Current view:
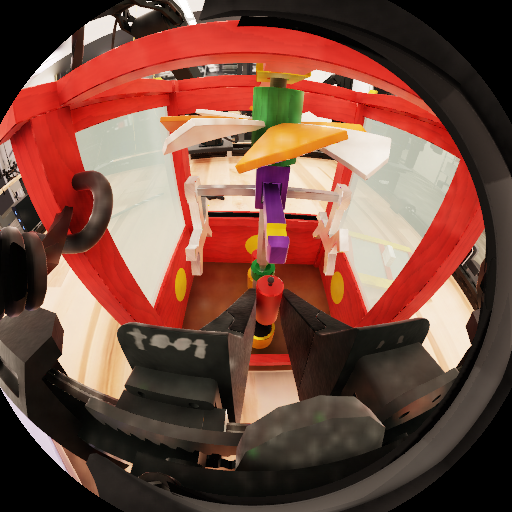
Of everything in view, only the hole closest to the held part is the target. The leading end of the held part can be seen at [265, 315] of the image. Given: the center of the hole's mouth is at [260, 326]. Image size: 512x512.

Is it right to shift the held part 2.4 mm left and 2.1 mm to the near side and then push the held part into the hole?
Yes. It's already straight, so go ahead.
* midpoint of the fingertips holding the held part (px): [267, 297]
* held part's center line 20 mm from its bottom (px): [268, 298]
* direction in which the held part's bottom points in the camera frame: [-0.03, 0.73, 0.68]
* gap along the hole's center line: 12.9 mm
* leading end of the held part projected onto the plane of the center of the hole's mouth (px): [264, 324]
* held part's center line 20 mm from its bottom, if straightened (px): [268, 299]
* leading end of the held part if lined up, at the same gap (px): [261, 318]
